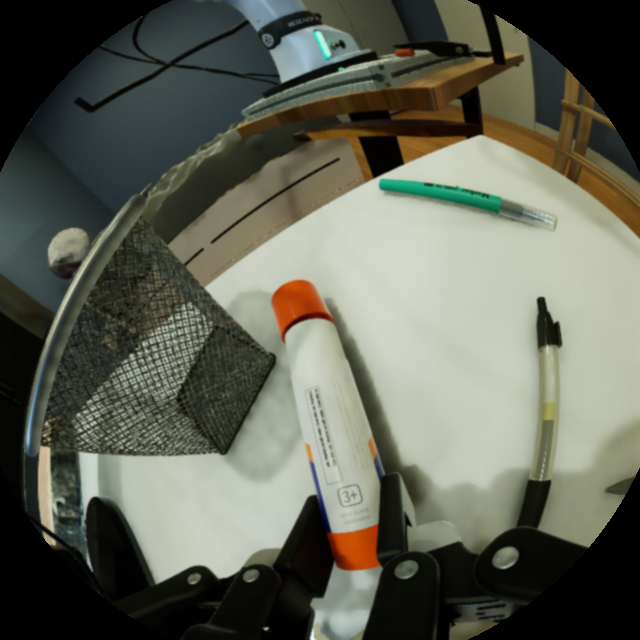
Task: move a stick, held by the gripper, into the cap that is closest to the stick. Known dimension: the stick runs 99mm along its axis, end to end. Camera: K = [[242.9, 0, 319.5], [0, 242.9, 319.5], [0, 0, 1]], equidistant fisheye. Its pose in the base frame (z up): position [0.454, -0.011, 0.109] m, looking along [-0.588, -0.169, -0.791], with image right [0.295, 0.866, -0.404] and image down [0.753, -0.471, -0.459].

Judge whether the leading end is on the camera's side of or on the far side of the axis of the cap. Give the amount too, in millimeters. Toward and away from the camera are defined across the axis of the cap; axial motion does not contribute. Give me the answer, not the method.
Camera's side, 2.8 mm
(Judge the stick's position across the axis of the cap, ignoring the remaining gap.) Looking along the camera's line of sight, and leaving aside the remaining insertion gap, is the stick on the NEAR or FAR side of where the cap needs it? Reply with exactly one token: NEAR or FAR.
NEAR
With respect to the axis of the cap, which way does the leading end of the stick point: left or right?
Right
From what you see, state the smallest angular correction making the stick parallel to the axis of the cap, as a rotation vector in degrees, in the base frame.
[0, 3, 7]
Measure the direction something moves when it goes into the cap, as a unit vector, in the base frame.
[-1.00, -0.06, 0.00]
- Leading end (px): (310, 335)
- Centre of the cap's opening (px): (308, 331)
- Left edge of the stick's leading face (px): (286, 343)
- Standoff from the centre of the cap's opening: 4.8 mm
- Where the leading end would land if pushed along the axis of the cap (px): (307, 328)
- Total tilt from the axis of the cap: 7°
